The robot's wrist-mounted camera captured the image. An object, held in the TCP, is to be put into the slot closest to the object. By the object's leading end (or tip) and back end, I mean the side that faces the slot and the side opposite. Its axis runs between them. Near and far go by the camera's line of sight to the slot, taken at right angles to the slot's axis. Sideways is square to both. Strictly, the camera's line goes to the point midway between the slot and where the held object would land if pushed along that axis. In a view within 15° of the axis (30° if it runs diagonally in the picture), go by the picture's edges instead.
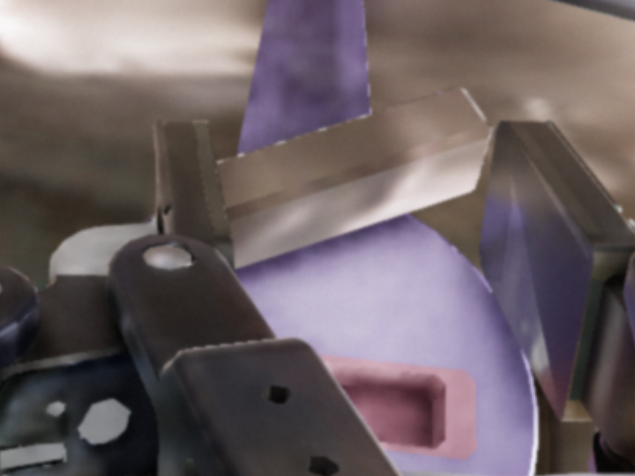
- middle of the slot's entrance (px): (290, 394)
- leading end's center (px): (336, 209)
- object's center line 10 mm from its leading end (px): (345, 165)
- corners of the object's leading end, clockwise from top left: (191, 226), (447, 144), (479, 193), (218, 279)
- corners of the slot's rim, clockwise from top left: (142, 341), (446, 375), (445, 449), (134, 413)
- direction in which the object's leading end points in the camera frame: [0.04, 0.58, 0.81]
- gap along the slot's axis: 4 mm
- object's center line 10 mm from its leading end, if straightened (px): (346, 176)
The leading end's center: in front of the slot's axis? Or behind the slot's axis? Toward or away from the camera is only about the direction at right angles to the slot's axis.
behind
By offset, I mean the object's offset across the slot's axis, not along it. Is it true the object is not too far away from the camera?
No
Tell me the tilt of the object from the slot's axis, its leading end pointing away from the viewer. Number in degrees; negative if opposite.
-9
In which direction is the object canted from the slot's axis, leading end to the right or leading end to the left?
right
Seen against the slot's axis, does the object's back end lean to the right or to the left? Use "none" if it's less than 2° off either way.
left
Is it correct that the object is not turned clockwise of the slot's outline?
Yes
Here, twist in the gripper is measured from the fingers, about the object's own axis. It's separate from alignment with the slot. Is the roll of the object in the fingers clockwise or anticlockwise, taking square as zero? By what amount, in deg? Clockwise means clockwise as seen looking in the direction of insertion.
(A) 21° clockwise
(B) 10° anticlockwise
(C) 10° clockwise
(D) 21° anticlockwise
D
